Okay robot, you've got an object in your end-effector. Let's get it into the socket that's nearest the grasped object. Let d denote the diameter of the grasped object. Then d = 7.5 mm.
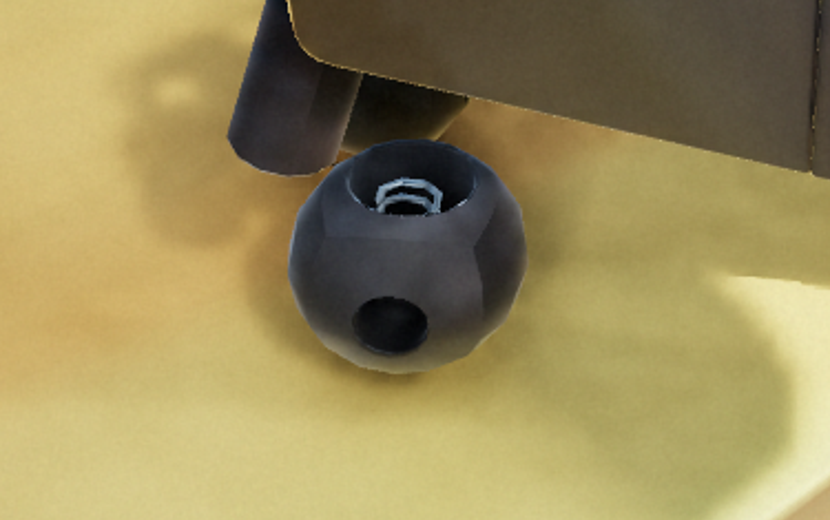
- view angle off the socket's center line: 54°
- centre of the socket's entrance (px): [413, 177]
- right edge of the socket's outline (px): [475, 175]
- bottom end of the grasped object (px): [281, 147]
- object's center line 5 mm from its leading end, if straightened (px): [281, 89]
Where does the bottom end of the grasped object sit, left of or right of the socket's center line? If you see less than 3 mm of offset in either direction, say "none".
left
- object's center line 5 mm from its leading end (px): [299, 91]
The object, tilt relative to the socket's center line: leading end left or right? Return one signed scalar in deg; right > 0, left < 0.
-14
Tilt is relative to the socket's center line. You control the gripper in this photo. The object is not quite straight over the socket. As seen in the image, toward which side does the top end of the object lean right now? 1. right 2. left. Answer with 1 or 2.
1
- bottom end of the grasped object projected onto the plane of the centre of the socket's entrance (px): [282, 184]
